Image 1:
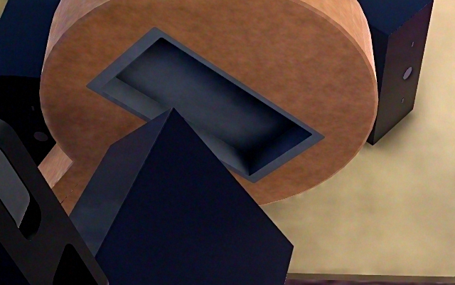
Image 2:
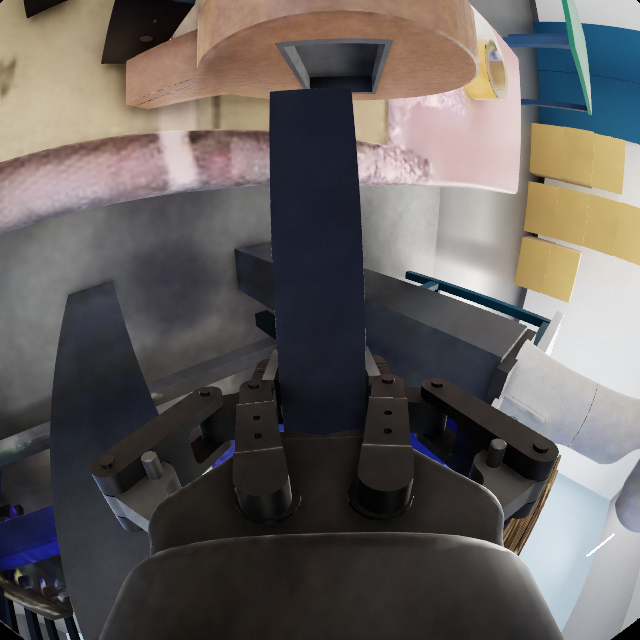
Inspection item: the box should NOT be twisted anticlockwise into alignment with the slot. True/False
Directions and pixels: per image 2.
False
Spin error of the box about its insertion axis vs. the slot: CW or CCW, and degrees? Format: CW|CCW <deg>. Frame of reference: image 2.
CW 7
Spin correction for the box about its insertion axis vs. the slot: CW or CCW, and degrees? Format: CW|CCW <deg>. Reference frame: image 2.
CCW 7
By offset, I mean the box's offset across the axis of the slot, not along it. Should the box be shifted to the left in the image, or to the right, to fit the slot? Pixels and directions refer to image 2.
It should be shifted to the right.
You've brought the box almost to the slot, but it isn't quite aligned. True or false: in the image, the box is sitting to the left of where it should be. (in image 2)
True
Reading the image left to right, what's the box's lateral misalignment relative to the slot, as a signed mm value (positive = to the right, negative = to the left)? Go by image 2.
-14.2 mm
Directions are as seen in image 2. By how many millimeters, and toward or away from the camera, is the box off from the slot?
12.3 mm away from the camera.
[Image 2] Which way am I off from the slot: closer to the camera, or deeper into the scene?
Deeper into the scene.
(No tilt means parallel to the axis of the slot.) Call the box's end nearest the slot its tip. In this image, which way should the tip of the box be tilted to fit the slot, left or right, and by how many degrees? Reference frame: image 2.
Right, 2 degrees
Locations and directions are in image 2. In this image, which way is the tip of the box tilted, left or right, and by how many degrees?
Left, 2 degrees
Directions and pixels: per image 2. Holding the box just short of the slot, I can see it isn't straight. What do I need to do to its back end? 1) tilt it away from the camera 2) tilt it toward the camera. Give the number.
1
